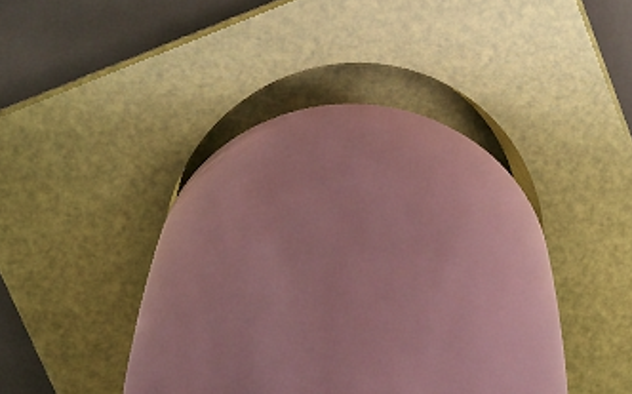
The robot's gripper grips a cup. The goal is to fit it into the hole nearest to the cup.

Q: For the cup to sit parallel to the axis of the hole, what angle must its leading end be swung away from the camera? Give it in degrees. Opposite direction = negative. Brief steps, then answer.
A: Leading end at (353, 286)
30 mm back along its center line: (349, 370)
If it were straight, that would be at (365, 335)
The difference has a component of 31.4 px away from the camera
At about 5.37 px/mm, that's 31.4 / 5.37 = 5.8 mm
Its rear end leans asin(5.8 / 30) = 11° that way, so its leading end points toward the camera
Answer: 11
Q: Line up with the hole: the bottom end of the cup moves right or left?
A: right
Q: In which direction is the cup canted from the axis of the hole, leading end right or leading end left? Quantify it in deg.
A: right, 9°
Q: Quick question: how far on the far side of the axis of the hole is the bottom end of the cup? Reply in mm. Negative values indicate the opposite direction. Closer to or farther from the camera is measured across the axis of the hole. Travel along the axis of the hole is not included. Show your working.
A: Leading end at (353, 286), hole at (357, 253)
Gap along the axis ≈ 11.2 mm
Pushed straight in, it lands at (349, 271)
Its miss has a component of 15.6 px away from the camera
Scale that way ≈ 4.46 px/mm
Offset = 15.6 / 4.46 = 3.5 mm
Answer: 3.5
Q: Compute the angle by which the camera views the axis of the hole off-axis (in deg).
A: 15°
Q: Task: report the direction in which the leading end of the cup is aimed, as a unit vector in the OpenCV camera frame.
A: [-0.01, -0.32, 0.95]
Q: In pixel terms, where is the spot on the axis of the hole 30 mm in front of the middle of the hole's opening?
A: (369, 294)
